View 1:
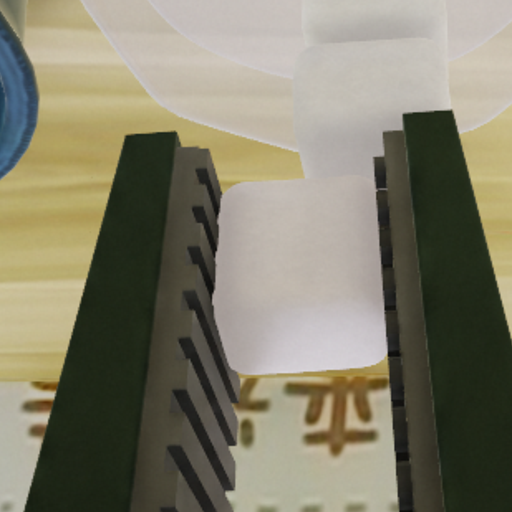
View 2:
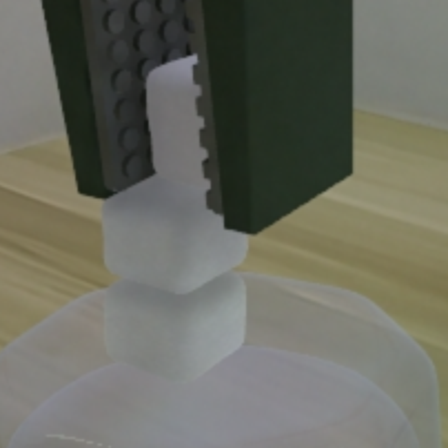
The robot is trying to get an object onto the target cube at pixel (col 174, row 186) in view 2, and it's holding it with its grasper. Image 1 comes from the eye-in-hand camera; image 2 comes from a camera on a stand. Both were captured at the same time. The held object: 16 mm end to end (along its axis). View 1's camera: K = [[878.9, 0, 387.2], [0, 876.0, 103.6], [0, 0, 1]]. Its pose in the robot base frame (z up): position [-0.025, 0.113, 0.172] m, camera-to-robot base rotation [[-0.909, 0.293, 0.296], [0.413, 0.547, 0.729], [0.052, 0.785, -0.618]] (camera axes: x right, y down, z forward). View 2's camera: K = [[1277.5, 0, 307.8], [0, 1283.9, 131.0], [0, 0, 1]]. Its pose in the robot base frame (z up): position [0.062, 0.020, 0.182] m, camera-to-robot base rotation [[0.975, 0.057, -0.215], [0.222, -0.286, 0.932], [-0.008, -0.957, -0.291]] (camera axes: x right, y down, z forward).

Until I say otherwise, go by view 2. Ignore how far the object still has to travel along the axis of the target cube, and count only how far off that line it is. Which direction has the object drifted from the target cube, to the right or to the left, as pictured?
It has drifted to the right.

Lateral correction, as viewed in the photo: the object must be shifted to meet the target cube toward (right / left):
Left

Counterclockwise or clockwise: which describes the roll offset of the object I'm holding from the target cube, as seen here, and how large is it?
Clockwise, 3°.

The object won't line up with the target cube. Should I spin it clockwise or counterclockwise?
Spin it 3° counterclockwise.

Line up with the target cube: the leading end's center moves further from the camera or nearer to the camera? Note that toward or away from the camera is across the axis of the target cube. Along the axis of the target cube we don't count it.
further

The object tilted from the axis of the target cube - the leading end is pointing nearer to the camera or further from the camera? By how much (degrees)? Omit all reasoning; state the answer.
2 degrees further

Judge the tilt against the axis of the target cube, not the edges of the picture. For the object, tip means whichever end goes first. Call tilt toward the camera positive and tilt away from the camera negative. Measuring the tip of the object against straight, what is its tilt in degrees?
-2°

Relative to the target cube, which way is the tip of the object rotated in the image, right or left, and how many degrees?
Right, 3 degrees

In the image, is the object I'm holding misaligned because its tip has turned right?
Yes
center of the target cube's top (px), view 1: [377, 174]
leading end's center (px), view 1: [304, 204]
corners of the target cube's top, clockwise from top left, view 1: [296, 136], [449, 126], [448, 207], [313, 216]
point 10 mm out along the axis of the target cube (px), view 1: [381, 259]
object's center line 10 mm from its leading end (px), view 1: [304, 290]
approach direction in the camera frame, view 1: [-0.05, -0.78, 0.62]
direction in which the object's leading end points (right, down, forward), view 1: [-0.07, -0.75, 0.66]
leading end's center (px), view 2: [220, 178]
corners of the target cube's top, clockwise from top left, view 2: [98, 192], [168, 163], [247, 181], [180, 212]
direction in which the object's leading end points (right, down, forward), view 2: [0.06, 0.94, 0.32]
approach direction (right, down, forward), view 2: [0.01, 0.96, 0.29]
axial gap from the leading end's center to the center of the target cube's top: 2 mm
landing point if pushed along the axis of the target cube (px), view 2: [221, 195]
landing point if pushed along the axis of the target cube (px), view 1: [304, 184]
